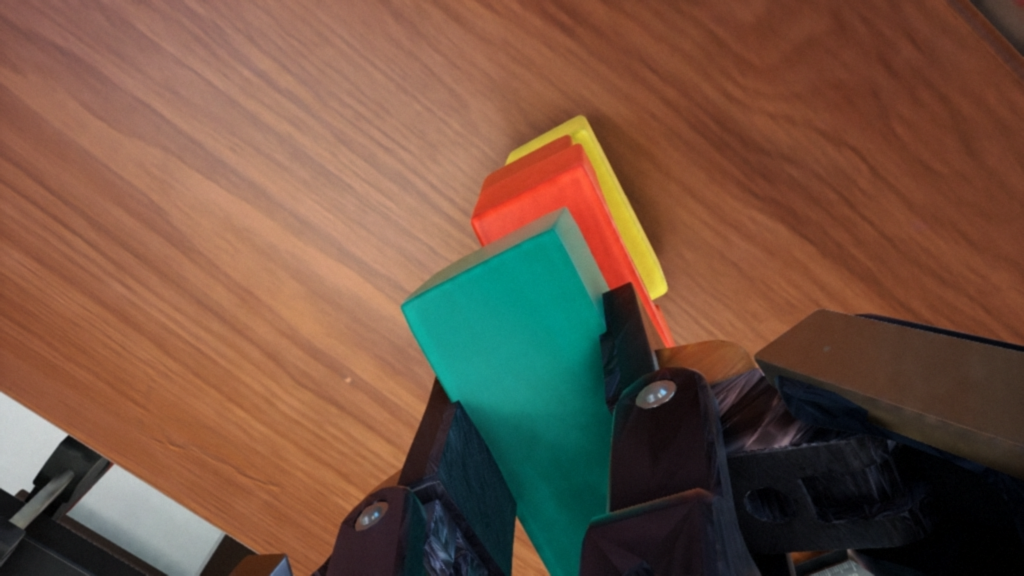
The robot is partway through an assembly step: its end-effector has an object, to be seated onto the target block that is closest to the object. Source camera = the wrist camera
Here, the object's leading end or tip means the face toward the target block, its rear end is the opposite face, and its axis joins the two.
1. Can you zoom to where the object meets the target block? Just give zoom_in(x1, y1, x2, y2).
zoom_in(320, 86, 810, 576)
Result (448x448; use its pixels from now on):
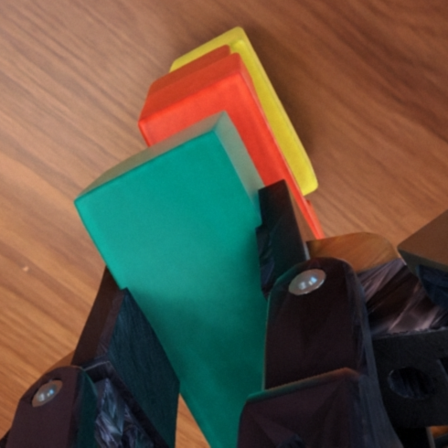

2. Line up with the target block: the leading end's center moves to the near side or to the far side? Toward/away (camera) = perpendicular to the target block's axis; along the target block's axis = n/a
near side

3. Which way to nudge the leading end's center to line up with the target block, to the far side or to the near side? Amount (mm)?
near side, 3.0 mm
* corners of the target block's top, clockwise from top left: [131, 123], [242, 70], [337, 271], [234, 311]

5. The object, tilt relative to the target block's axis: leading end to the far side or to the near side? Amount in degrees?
far side, 8°

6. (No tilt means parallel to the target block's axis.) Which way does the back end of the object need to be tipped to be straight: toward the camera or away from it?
The back end needs to be tipped away from the camera.
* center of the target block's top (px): [238, 200]
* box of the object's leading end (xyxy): [109, 107, 346, 388]

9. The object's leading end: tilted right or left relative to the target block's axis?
right

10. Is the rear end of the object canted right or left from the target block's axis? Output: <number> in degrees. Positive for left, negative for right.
3
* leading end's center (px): [228, 255]

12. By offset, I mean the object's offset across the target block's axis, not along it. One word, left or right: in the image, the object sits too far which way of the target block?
left
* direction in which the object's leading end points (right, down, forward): [0.14, -0.24, 0.96]

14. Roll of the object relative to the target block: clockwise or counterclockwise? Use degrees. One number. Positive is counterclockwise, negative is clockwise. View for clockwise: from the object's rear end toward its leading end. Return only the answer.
2

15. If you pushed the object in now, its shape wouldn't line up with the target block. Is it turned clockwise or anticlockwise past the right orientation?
It's turned anticlockwise past it.
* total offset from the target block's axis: 4.0 mm
